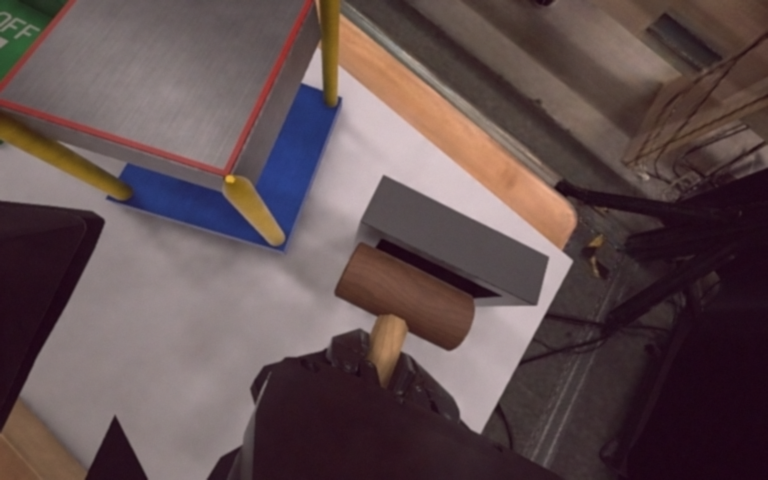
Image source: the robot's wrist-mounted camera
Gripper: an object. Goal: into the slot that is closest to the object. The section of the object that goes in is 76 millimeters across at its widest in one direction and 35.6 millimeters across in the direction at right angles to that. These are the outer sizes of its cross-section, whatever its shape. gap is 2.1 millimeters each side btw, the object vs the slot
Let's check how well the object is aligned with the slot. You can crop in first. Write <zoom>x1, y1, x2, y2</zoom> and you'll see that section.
<zoom>280, 100, 580, 400</zoom>
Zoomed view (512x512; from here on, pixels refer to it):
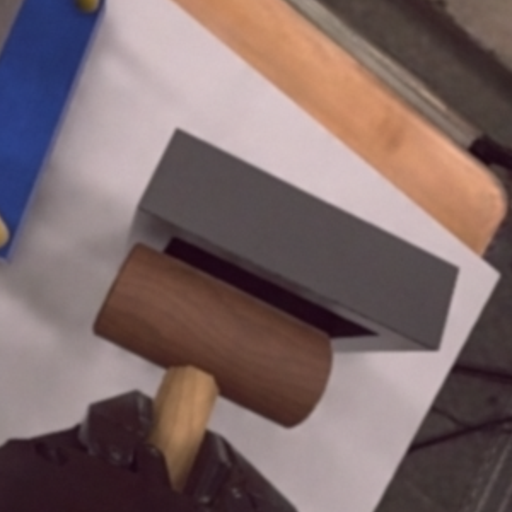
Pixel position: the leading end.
[228, 290]
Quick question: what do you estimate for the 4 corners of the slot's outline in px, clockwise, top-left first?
[173, 235], [383, 335], [327, 339], [157, 258]
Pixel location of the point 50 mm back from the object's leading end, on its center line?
[175, 422]
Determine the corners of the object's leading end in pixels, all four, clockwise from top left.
[139, 236], [329, 331], [311, 339], [133, 251]
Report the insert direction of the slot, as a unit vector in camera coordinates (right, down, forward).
[0.40, -0.87, 0.29]
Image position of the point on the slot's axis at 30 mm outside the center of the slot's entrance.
[230, 368]
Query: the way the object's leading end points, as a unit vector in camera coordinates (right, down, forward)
[0.39, -0.81, 0.44]
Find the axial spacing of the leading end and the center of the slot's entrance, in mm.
4.7 mm
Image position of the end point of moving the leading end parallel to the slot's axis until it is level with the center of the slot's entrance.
[233, 278]
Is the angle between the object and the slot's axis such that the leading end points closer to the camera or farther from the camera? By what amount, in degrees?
Farther, 9.6 degrees
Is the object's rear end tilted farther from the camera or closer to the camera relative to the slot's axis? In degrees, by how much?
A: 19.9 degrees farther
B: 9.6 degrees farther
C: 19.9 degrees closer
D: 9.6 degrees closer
D
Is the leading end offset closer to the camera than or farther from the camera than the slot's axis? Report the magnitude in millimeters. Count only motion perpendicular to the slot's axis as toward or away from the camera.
Can't tell exactly from this view: probably between 9.0 mm closer and 3.0 mm farther. I'd look again from closer, or from another side.
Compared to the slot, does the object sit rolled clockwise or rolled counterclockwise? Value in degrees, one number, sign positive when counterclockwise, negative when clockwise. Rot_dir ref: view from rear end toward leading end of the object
1.9
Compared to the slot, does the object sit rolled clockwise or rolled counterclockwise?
Counterclockwise
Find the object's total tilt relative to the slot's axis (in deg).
9.6 degrees
